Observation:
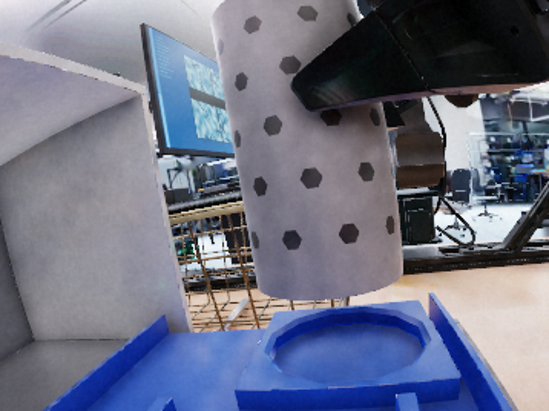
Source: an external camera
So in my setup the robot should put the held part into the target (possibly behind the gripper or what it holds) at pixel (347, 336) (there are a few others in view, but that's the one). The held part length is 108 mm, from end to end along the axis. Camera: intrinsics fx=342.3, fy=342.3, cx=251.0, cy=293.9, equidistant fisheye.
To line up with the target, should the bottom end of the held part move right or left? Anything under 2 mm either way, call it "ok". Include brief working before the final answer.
Leading end at (330, 276), target at (347, 336)
Gap along the axis ≈ 24.3 mm
Pushed straight in, it lands at (335, 332)
Its miss has a component of 10.9 px left
Scale that way ≈ 2.42 px/mm
Offset = 10.9 / 2.42 = 4.5 mm
Answer: Right

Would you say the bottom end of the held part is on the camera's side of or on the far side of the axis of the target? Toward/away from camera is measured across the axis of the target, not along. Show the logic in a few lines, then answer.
Leading end at (330, 276), target at (347, 336)
Gap along the axis ≈ 24.3 mm
Pushed straight in, it lands at (335, 332)
Its miss has a component of 5.7 px away from the camera
Scale that way ≈ 1.03 px/mm
Offset = 5.7 / 1.03 = 5.5 mm
Answer: Far side
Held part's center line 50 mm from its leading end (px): (312, 148)
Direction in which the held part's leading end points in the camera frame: [0.17, 0.95, 0.28]
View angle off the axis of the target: 65°
